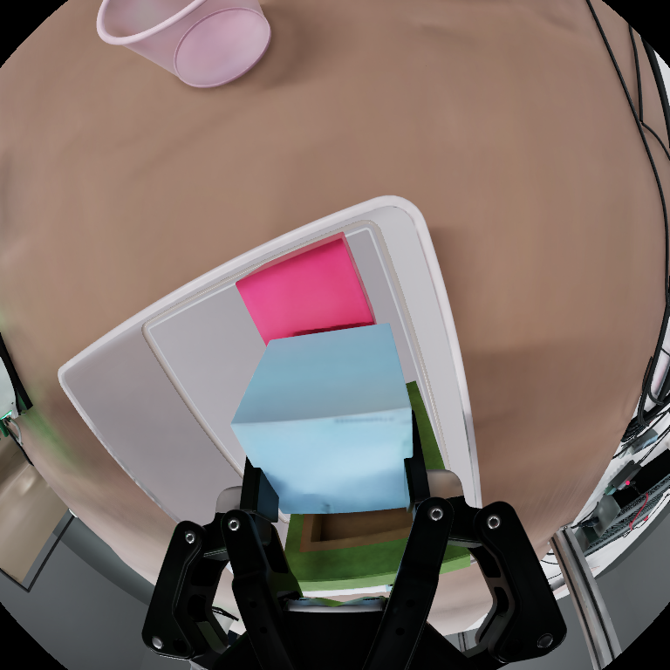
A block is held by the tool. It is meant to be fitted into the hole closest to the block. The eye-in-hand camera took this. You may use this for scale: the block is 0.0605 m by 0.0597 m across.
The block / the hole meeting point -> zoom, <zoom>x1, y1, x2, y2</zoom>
<zoom>250, 310, 550, 610</zoom>
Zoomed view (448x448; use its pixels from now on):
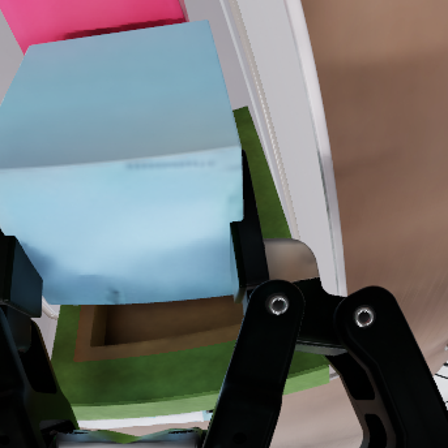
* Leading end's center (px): (145, 228)
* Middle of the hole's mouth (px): (168, 271)
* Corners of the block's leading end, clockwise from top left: (73, 175), (222, 159), (243, 294), (47, 305)
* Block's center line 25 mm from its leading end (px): (132, 179)
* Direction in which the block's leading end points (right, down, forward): [0.18, 0.88, 0.44]
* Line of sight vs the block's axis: 39.0 degrees
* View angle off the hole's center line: 39.1 degrees
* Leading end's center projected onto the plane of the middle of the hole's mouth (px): (171, 278)
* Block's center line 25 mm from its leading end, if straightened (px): (119, 177)
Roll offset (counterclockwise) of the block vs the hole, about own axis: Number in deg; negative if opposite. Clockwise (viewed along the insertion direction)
-1.3
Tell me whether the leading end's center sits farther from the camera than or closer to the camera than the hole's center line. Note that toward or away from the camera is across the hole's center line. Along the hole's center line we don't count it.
Closer
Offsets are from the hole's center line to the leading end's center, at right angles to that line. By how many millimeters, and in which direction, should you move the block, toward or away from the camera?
4.2 mm away from the camera
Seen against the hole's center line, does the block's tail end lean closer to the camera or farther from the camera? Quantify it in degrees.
7.1 degrees closer
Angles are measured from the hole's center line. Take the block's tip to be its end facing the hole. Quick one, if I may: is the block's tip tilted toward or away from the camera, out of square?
Away
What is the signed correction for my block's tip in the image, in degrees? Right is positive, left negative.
7.8°
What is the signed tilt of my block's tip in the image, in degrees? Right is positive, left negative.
-7.8°
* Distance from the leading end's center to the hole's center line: 4.2 mm
